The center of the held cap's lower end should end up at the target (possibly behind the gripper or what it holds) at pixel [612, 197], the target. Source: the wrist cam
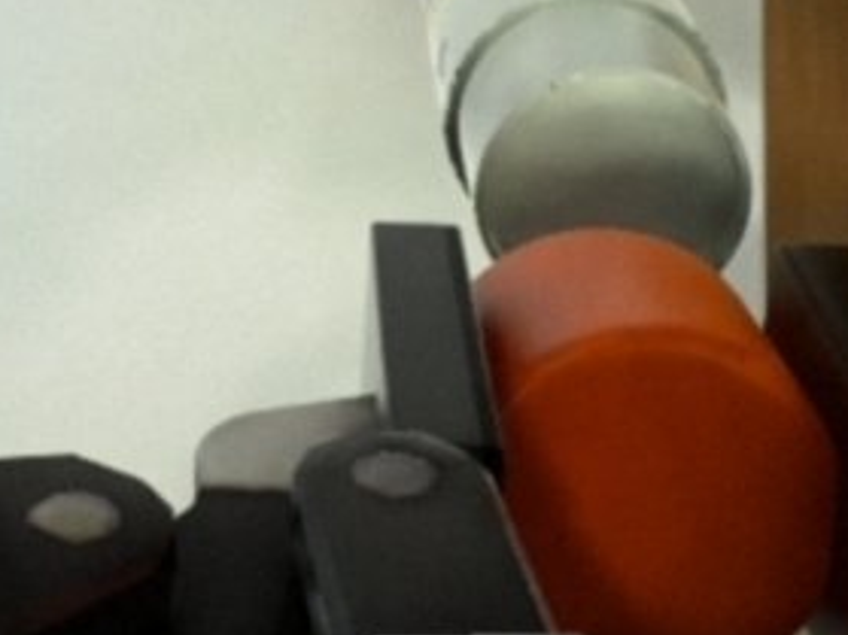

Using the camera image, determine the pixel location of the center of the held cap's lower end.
(596, 393)
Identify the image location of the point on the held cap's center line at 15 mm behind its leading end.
(626, 464)
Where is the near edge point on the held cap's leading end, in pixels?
(545, 235)
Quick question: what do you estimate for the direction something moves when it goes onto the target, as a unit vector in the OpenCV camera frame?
[0.07, -0.29, 0.96]
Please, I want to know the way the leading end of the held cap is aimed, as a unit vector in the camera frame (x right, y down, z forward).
[0.06, -0.17, 0.98]
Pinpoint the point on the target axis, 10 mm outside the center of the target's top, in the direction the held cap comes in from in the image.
(628, 242)
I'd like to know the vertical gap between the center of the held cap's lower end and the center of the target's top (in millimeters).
18.5
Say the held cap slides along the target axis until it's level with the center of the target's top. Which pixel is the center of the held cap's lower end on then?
(570, 297)
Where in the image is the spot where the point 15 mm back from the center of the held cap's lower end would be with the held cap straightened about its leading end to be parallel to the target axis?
(622, 487)
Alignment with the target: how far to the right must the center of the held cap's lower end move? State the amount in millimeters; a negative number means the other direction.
6.1
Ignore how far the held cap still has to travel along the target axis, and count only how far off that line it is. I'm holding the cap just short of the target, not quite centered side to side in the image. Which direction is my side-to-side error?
Leftward.
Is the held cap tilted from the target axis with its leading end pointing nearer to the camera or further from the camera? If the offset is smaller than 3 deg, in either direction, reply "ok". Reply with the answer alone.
further
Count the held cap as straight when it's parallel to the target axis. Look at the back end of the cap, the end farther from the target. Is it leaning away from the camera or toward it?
Toward it
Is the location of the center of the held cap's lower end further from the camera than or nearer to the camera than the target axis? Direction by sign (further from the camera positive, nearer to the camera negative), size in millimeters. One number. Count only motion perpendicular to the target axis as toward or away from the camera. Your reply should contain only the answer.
8.0
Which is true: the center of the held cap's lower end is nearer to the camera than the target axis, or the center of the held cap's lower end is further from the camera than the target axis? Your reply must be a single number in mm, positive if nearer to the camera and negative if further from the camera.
-8.0
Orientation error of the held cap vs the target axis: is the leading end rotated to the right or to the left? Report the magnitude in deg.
3 deg left
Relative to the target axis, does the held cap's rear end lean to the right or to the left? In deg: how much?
3 deg right
